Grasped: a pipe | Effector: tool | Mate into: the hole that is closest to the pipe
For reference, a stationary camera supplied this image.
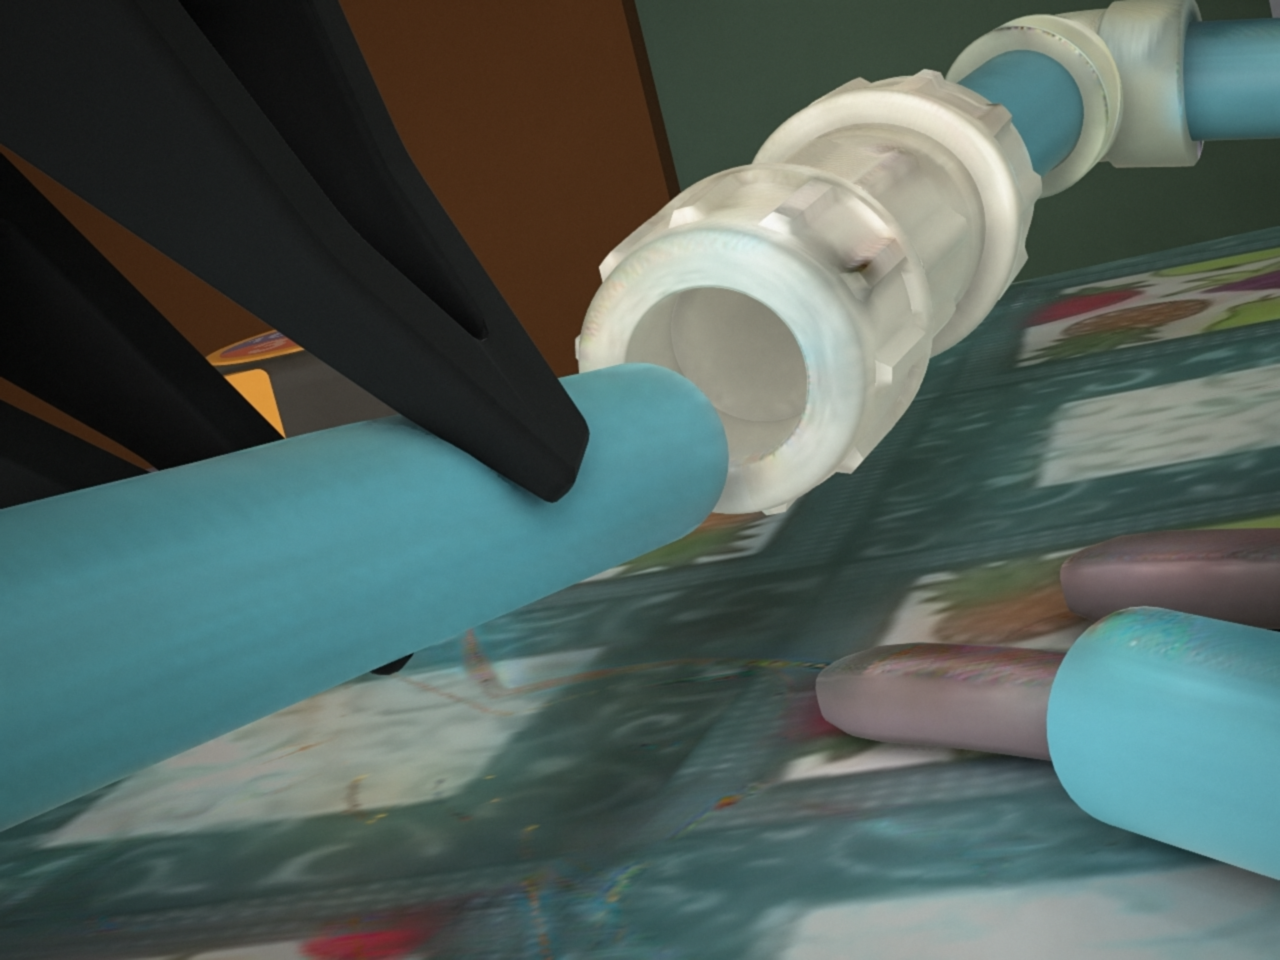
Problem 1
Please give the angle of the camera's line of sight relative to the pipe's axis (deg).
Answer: 22 deg

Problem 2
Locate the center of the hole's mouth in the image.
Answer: (714, 378)

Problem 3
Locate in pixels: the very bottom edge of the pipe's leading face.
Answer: (635, 545)

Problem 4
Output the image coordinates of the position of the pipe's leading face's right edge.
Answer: (729, 464)

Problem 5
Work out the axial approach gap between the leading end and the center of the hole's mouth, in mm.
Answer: 16.5 mm

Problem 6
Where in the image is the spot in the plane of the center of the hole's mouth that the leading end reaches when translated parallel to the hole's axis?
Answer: (688, 410)

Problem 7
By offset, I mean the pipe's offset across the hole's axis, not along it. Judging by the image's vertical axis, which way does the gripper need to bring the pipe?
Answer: Up

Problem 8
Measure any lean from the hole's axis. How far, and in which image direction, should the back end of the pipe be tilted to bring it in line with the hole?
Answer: 2° to the right

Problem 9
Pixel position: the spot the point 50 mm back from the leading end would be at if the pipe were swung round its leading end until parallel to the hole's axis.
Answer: (468, 613)

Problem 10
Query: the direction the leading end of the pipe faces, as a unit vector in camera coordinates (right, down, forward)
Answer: [0.35, -0.13, 0.93]

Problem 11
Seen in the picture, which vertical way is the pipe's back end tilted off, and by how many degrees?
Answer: Up, 11°

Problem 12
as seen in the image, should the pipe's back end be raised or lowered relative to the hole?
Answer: it should be lowered.
